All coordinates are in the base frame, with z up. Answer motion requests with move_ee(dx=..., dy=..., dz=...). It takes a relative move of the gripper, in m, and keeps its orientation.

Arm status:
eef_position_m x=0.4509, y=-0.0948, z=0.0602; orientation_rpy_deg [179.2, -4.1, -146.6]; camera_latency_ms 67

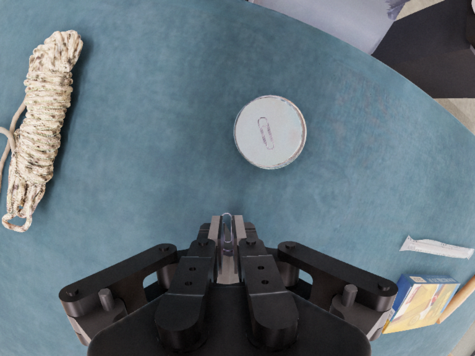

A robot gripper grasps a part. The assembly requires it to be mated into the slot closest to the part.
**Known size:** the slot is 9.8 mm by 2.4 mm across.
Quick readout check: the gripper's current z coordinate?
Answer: 0.0602

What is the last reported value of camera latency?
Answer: 67 ms
